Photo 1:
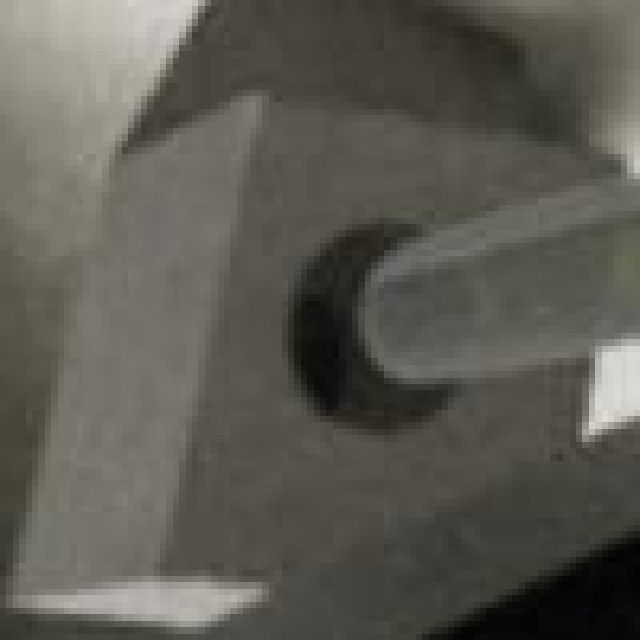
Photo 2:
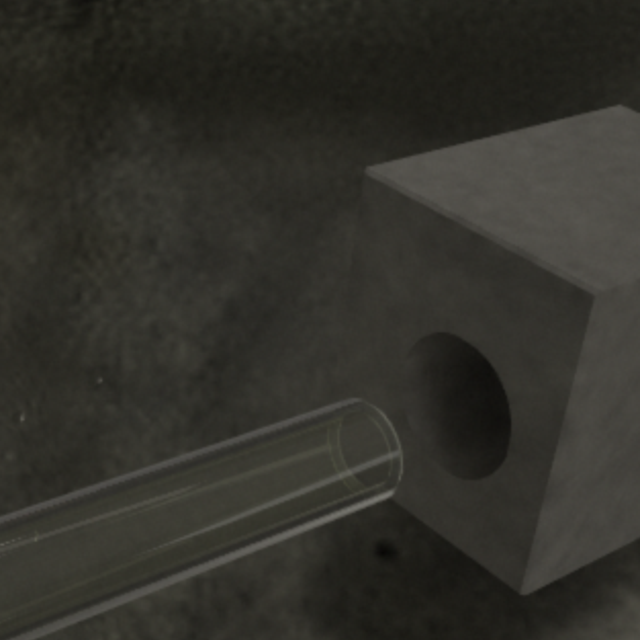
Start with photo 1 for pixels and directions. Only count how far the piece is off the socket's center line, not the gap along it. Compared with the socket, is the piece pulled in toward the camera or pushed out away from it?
Pulled in
